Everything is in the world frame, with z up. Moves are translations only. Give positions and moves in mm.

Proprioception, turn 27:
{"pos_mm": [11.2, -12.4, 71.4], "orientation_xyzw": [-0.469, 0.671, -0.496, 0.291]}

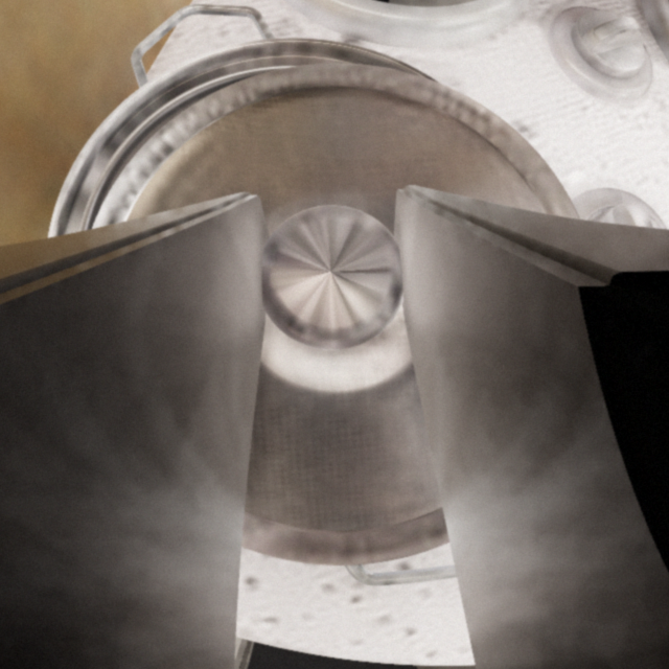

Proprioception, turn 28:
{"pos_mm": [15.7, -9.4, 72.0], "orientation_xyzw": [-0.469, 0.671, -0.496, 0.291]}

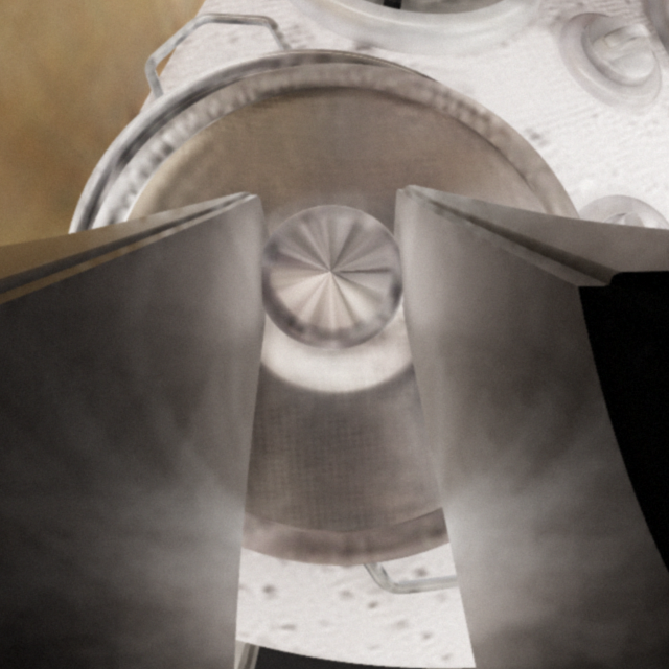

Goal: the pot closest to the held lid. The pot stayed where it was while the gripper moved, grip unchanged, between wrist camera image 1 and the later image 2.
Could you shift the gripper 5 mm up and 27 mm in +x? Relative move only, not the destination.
[27.0, 0.0, 5.0]
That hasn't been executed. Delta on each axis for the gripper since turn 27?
[4.5, 3.0, 0.6]
